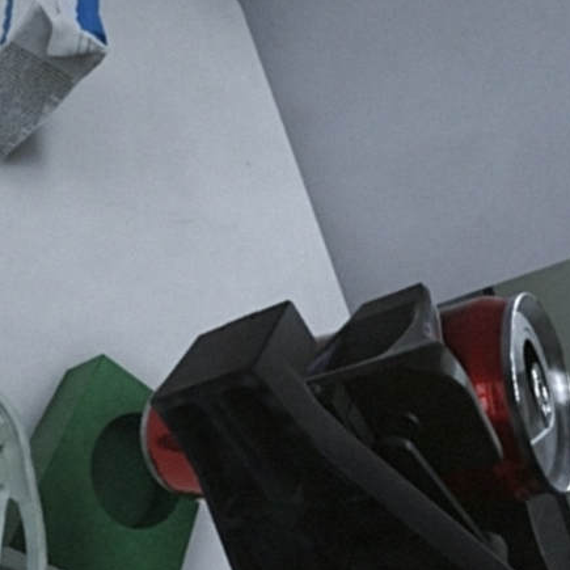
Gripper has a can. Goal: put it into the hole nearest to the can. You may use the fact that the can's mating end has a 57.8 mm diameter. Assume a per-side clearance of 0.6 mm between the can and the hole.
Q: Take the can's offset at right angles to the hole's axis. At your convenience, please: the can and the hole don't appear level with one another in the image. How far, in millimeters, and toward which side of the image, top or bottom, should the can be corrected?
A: Toward the bottom, 10 mm
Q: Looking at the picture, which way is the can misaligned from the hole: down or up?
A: Up
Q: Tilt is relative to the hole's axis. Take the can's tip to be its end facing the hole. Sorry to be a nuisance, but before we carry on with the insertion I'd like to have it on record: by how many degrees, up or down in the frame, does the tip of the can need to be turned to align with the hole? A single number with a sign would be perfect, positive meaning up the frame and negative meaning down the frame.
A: -6°
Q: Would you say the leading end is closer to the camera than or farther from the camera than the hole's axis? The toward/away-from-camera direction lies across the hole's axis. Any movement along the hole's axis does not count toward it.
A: closer
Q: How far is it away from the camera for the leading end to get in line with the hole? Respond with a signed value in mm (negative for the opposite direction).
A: 13
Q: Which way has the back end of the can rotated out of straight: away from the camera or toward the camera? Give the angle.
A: Toward the camera, 4°
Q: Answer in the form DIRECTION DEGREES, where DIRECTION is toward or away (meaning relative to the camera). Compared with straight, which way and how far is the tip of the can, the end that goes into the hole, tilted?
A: away 4
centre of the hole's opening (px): (141, 468)
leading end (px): (189, 434)
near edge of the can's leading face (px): (139, 445)
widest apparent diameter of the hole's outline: 117 px
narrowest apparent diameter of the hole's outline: 93 px
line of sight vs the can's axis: 40°
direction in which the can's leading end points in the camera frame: [-0.75, 0.18, 0.64]
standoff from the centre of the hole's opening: 54 mm
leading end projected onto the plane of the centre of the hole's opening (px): (116, 454)
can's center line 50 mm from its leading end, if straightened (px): (277, 410)
